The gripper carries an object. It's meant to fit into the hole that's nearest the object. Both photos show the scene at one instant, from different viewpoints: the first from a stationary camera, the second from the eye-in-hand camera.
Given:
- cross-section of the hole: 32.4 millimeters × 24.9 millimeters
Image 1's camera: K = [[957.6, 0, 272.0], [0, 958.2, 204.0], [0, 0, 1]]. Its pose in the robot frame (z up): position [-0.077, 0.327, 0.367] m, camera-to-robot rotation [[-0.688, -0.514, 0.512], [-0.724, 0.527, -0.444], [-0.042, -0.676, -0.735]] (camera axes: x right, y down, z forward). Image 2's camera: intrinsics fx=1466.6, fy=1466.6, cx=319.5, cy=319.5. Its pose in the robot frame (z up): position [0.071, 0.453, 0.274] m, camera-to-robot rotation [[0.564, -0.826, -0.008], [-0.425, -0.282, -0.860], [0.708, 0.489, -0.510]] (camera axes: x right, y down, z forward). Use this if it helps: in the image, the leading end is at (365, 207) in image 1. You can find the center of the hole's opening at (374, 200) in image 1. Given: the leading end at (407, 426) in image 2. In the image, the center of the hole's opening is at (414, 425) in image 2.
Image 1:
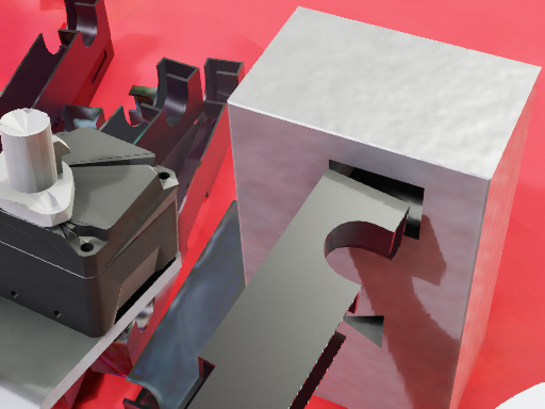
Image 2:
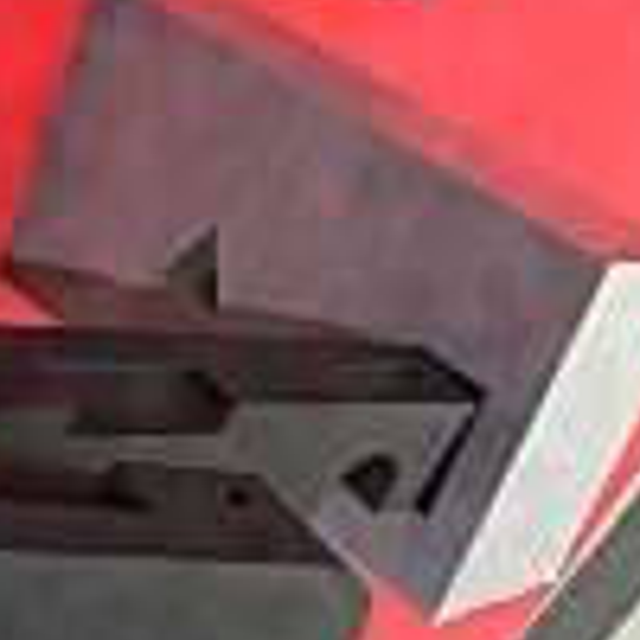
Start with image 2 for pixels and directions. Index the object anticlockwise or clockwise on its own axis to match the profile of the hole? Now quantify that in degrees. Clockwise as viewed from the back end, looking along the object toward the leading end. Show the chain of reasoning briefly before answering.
Across its leading end, its midline runs from (374, 479) to (441, 372)
Matched to the hole, that would run from (379, 483) to (437, 368)
So it's rolled about 6° clockwise
Answer: Anticlockwise, 6°

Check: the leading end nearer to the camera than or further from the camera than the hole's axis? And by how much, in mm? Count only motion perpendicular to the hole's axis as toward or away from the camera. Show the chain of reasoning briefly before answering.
Image 2: leading end at (407, 426), hole at (414, 425)
Image 1: leading end at (365, 207), hole at (374, 200)
Let g be the gap along the axis, d the offset away from image 2's camera, and s the offset downward in image 2
s ≈ 0.0 mm
In image 2 it looks 1.4 mm out along the axis: 0.55 g + 0.83 d = 1.4
In image 1 it looks -1.6 mm across the axis (right is positive): 0.83 d + 0.55 s = -1.6
Solving: g = 5.5 mm, d = -1.9 mm
Answer: Nearer, 1.9 mm

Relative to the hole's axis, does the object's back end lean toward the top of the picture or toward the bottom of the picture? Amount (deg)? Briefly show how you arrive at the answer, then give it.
Leading end at (407, 426)
50 mm back along its center line: (261, 431)
If it were straight, that would be at (261, 449)
The difference has a component of 17.8 px toward the top of the picture
At about 5.36 px/mm, that's 17.8 / 5.36 = 3.3 mm
Its back end leans asin(3.3 / 50) = 4° that way, so its leading end points toward the bottom of the picture
Answer: Up, 4°

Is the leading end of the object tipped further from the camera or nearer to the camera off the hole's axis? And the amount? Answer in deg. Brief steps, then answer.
If it were straight, the object would be seen about 34° from end-on
It's seen about 33° from end-on
Its back end leans 34 - 33 = 1° nearer to the camera, so its leading end points further from the camera
Answer: Further, 1°
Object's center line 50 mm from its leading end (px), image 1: (291, 322)
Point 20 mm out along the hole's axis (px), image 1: (350, 242)
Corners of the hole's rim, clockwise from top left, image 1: (328, 159), (424, 188), (418, 240), (328, 211)
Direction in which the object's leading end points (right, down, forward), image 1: [0.49, -0.68, 0.55]
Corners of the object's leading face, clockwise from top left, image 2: (407, 343), (477, 402), (407, 510), (342, 448)
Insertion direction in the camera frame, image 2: [0.60, -0.03, 0.80]
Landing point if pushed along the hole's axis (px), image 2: (421, 424)
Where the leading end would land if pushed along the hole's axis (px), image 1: (371, 196)

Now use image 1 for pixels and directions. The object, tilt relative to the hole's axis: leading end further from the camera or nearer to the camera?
Nearer

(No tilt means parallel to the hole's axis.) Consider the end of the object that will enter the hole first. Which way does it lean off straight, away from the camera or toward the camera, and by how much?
Toward the camera, 3°

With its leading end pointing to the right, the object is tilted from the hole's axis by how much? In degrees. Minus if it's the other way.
3

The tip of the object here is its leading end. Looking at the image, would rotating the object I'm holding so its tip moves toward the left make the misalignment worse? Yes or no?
No
